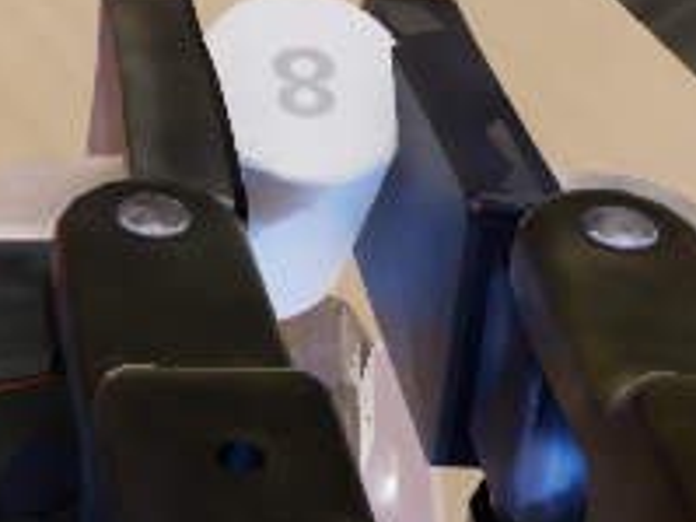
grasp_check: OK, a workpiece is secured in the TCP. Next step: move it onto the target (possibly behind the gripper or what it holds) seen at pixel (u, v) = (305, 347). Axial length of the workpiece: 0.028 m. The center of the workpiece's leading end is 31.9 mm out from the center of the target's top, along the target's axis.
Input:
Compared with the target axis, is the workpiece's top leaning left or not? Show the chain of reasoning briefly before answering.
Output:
Bottom at (248, 227)
20 mm back along its center line: (287, 126)
If it were straight, that would be at (234, 109)
The difference has a component of 51.3 px right
At about 12.62 px/mm, that's 51.3 / 12.62 = 4.1 mm
Its top leans asin(4.1 / 20) = 12° that way, so its bottom points left
Answer: No
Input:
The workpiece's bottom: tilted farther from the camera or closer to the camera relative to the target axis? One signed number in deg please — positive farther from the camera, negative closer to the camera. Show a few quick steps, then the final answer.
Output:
Bottom at (248, 227)
20 mm back along its center line: (287, 126)
If it were straight, that would be at (234, 109)
The difference has a component of 18.4 px closer to the camera
At about 10.78 px/mm, that's 18.4 / 10.78 = 1.7 mm
Its top leans asin(1.7 / 20) = 5° that way, so its bottom points farther from the camera
Answer: 5
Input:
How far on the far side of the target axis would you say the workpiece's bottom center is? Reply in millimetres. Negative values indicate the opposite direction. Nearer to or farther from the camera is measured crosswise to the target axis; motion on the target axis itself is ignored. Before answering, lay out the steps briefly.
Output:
Bottom at (248, 227), target at (305, 347)
Gap along the axis ≈ 31.9 mm
Pushed straight on, it lands at (267, 376)
Its miss has a component of 25.4 px closer to the camera
Scale that way ≈ 9.21 px/mm
Offset = 25.4 / 9.21 = 2.8 mm
Answer: -2.8
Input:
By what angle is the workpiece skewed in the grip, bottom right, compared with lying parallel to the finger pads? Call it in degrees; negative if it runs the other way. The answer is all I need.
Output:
0
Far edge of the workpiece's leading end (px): (241, 136)
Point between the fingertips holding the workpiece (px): (266, 91)
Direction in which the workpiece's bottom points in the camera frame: [-0.04, 0.51, 0.86]
